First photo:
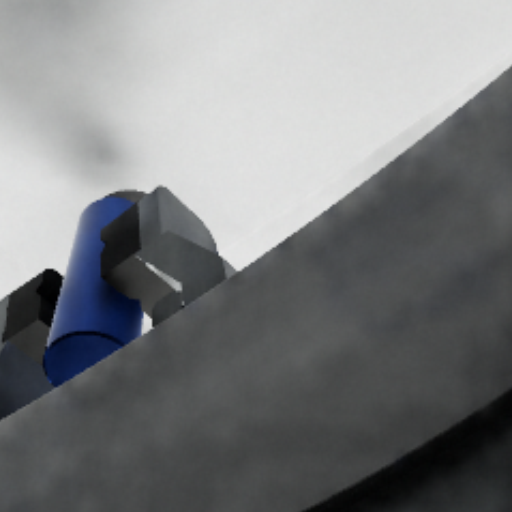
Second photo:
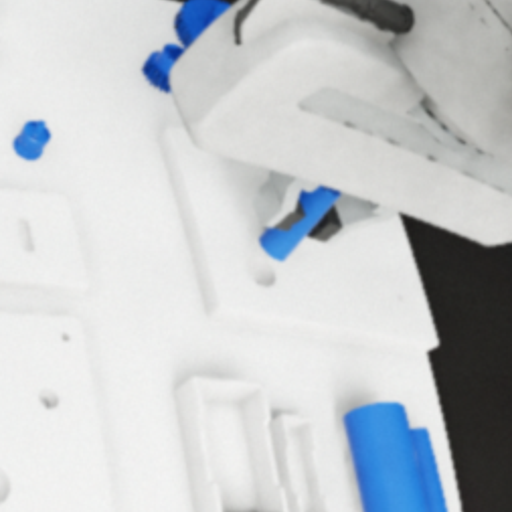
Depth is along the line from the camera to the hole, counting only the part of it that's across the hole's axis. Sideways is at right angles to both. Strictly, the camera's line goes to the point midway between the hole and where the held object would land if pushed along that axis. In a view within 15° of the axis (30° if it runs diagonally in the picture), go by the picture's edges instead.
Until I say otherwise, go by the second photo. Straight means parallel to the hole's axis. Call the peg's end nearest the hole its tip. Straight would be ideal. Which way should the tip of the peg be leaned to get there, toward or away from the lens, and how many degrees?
Away from the lens, 11°

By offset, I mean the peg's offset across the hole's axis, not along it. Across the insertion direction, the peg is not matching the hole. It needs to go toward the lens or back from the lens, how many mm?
Toward the lens, 5.6 mm.

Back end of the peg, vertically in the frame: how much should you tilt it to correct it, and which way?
7°, down

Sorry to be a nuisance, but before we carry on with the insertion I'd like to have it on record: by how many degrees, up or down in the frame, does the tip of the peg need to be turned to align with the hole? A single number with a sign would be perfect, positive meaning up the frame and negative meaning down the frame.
+7°

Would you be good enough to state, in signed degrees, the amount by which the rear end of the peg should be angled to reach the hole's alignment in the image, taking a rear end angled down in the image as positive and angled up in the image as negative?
+7°

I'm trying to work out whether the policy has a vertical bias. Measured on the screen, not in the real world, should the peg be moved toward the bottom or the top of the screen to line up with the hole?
Bottom

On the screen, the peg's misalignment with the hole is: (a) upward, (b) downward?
(a) upward
